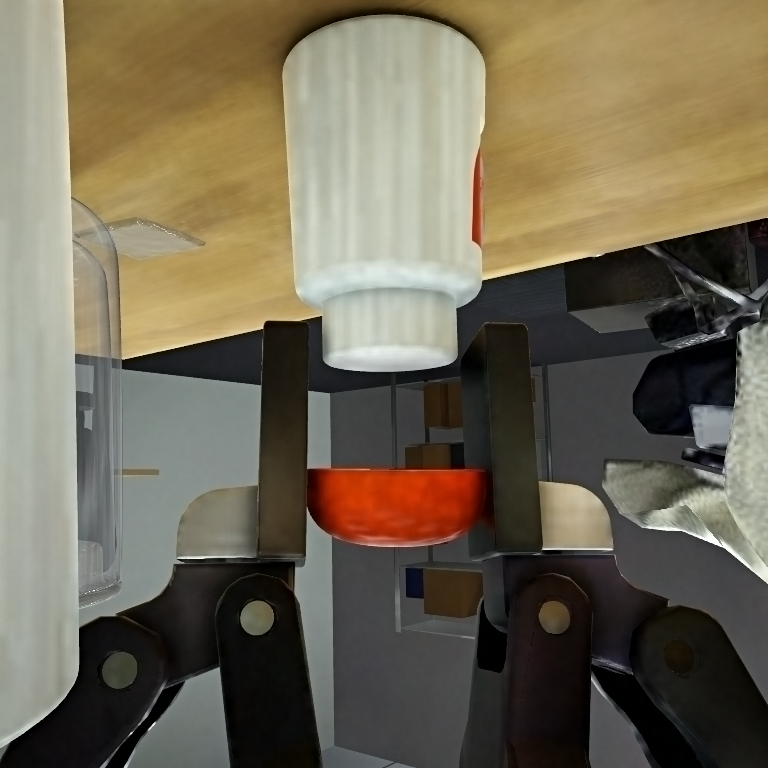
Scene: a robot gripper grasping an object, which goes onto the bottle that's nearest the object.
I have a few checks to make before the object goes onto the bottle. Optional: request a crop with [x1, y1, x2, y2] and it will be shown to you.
[220, 300, 480, 560]
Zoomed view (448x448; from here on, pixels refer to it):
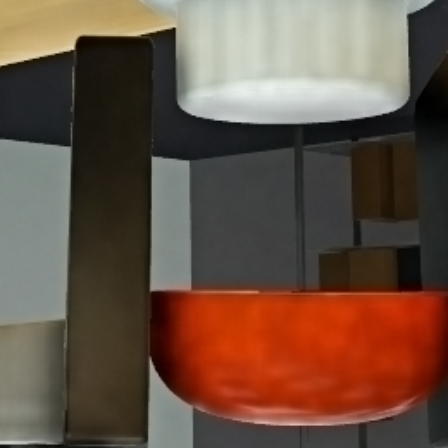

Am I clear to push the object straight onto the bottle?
No. Move the object 2.8 mm towards the camera. Then slide it straight on.
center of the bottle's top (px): (293, 107)
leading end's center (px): (302, 291)
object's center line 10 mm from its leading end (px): (302, 398)
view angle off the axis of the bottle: 80.7°
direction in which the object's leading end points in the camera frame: [0.00, -0.99, 0.10]
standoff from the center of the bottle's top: 17.2 mm
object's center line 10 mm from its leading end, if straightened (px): (304, 398)
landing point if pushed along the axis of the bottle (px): (298, 112)
